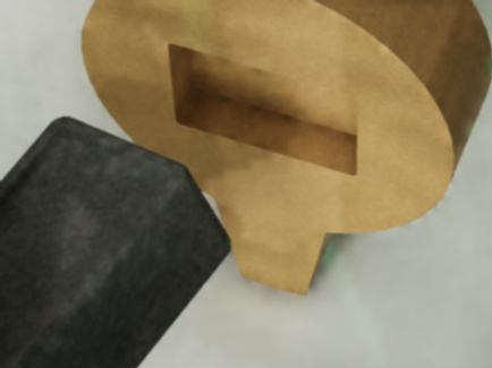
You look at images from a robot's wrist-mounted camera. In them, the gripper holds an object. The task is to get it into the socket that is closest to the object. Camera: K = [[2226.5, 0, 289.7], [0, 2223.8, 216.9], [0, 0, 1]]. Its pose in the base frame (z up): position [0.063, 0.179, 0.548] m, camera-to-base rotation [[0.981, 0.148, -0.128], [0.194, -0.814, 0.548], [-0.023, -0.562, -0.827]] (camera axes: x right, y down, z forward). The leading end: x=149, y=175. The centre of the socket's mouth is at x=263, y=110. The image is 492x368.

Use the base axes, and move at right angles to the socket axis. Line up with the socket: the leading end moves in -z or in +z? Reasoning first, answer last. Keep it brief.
Move right ≈ 18.8 mm, along [0.94, -0.16, -0.31]
Move away from the camera ≈ -3.2 mm, along [-0.31, 0.05, -0.95]
z: 18.8 × -0.31 + -3.2 × -0.95 = -2.8 mm
=> -z
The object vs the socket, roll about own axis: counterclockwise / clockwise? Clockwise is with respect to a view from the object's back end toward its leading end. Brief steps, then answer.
Across its leading end, its midline runs from x=88, y=149 to x=212, y=203
Matched to the socket, that would run from x=79, y=133 to x=220, y=219
So it's rolled about 19° counterclockwise
=> Counterclockwise
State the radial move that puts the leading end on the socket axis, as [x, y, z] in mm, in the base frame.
[18.6, -3.2, -2.8]
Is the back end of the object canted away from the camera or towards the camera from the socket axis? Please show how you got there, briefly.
If it were straight, the object would be seen about 59° from end-on
It's seen about 72° from end-on
Its back end leans 72 - 59 = 13° away from the camera, so its leading end points towards the camera
=> Away
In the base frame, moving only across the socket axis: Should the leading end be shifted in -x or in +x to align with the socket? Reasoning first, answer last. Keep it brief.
Move right ≈ 18.8 mm, along [0.94, -0.16, -0.31]
Move away from the camera ≈ -3.2 mm, along [-0.31, 0.05, -0.95]
x: 18.8 × 0.94 + -3.2 × -0.31 = 18.7 mm
=> +x
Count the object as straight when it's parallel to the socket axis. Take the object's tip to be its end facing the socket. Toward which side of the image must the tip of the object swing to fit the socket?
Left
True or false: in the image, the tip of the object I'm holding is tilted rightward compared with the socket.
True
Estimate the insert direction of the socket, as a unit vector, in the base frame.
[0.17, 0.99, 0.00]
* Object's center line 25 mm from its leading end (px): x=88, y=249
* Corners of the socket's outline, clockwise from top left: x=167, y=42, x=357, y=97, x=356, y=176, x=176, y=122
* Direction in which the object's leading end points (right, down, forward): [0.59, -0.74, 0.33]
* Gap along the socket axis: 31.1 mm
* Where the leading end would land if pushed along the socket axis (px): x=195, y=84
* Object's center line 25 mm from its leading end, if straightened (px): x=109, y=253
